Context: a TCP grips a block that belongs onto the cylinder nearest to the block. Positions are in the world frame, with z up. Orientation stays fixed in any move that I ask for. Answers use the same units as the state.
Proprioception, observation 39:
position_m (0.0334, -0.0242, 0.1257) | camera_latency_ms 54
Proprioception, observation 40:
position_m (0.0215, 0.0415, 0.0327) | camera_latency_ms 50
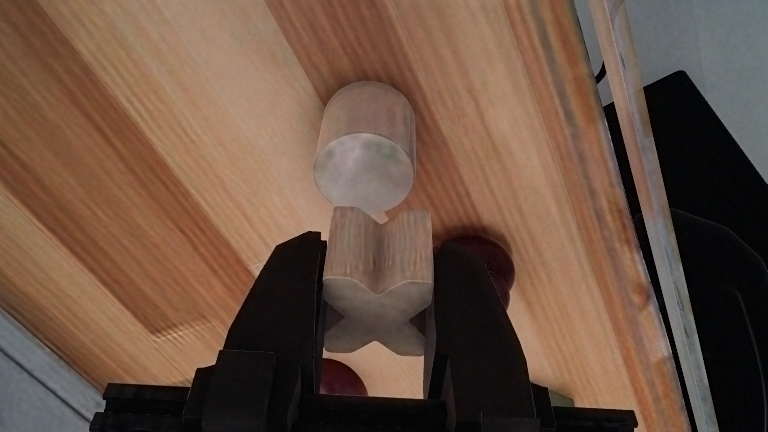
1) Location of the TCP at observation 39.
(0.0334, -0.0242, 0.1257)
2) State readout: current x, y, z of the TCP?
(0.0215, 0.0415, 0.0327)
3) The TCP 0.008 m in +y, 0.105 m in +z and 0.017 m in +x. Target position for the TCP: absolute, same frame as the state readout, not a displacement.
(0.0385, 0.0495, 0.1377)
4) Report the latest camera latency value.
50 ms
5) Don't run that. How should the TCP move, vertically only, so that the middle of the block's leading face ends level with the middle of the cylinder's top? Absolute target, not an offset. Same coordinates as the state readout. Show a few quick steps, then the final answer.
Now at (0.0215, 0.0415, 0.0327)
Move by (0.0000, 0.0000, -0.0264)
x: 0.0215 + 0.0000 = 0.0215
y: 0.0415 + 0.0000 = 0.0415
z: 0.0327 - 0.0264 = 0.0063
So: (0.0215, 0.0415, 0.0063)
